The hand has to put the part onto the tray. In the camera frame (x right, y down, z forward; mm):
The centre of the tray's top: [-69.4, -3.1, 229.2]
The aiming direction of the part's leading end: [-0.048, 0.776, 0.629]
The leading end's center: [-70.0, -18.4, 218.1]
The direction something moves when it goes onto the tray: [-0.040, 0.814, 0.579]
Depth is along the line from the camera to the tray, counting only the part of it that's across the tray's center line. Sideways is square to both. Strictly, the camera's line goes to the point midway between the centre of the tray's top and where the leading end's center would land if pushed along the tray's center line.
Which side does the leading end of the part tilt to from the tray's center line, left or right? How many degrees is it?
Right, 1 deg
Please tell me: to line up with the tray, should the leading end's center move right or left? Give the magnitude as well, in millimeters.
Right, 1 mm
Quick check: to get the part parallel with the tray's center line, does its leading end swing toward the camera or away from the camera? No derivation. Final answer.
Toward
